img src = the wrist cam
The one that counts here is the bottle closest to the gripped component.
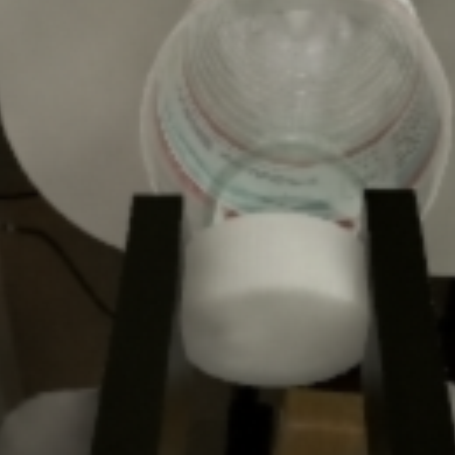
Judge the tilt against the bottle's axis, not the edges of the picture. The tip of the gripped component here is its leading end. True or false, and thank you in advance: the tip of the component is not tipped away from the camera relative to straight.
True
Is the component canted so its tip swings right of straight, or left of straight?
Left
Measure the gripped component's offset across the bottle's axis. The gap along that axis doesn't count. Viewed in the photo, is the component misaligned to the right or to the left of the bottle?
Left
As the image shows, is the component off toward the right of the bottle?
No
